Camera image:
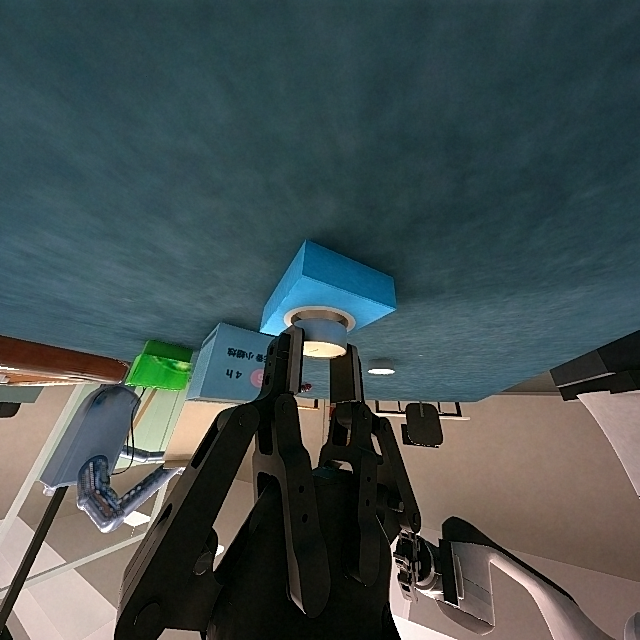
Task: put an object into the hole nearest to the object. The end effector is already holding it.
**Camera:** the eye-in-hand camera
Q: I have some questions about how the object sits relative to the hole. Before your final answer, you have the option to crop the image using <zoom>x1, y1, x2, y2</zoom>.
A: <zoom>280, 270, 400, 390</zoom>
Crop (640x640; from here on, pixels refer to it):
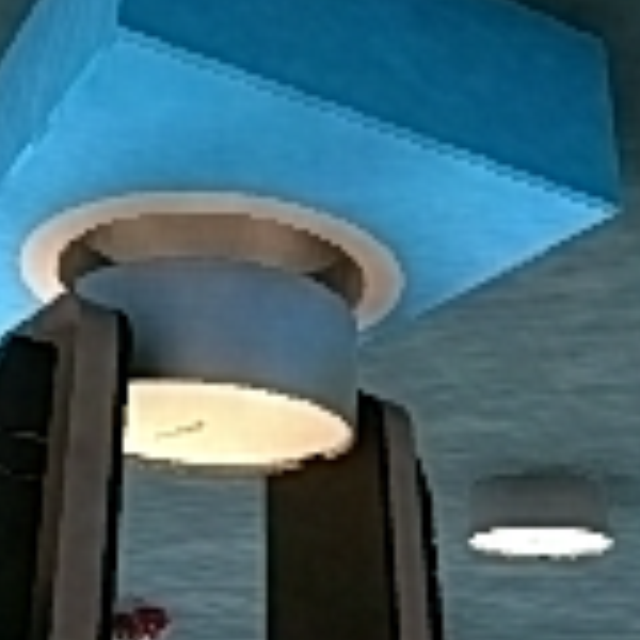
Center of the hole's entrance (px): (210, 284)
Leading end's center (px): (208, 319)
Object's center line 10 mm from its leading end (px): (203, 393)
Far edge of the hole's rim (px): (207, 340)
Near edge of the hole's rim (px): (215, 212)
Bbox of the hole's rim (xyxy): [56, 211, 365, 340]
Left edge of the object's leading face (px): (60, 309)
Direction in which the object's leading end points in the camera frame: [0.06, -0.90, 0.42]
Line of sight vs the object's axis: 68°
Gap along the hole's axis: 4.1 mm
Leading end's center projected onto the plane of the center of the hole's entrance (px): (210, 290)
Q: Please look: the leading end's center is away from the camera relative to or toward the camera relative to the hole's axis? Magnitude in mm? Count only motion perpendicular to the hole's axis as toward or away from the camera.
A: 1.9 mm away
